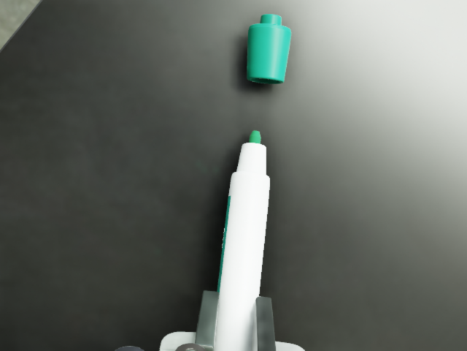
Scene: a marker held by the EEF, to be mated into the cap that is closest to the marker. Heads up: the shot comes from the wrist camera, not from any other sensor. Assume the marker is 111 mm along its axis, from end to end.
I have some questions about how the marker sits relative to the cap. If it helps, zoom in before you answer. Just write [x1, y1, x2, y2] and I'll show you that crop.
[170, 50, 350, 230]
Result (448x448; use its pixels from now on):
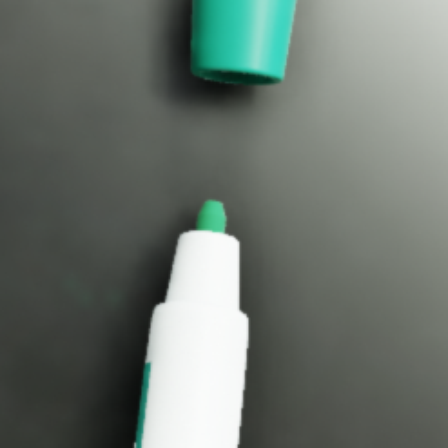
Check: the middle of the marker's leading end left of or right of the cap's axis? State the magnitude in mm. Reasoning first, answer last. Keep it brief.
Leading end at (213, 202), cap at (236, 77)
Gap along the axis ≈ 22.6 mm
Pushed straight in, it lands at (227, 79)
Its miss has a component of 8.8 px left
Scale that way ≈ 5.53 px/mm
Offset = 8.8 / 5.53 = 1.6 mm
Answer: left, 1.6 mm
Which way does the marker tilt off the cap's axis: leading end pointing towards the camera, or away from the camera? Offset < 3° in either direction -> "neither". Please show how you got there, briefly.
If it were straight, the marker would be seen about 88° from end-on
It's seen about 72° from end-on
Its tail end leans 88 - 72 = 16° towards the camera, so its leading end points away from the camera
Answer: away
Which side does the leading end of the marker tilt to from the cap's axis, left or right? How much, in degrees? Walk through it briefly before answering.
Leading end at (213, 202)
30 mm back along its center line: (195, 362)
If it were straight, that would be at (194, 364)
The difference has a component of 1.1 px right
At about 5.52 px/mm, that's 1.1 / 5.52 = 0.2 mm
Its tail end leans asin(0.2 / 30) = 0° that way
Answer: 0°
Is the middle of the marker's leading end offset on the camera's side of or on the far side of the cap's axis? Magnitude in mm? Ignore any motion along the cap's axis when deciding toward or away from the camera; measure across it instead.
Unclear from this view: probably between 5.0 mm to the camera's side and 5.0 mm to the far side. A closer look or another angle would help.
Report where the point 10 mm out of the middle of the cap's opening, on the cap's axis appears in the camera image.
(230, 133)
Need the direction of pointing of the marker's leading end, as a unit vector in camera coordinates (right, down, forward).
[0.12, -0.97, 0.21]
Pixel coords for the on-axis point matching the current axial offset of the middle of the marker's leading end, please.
(222, 202)
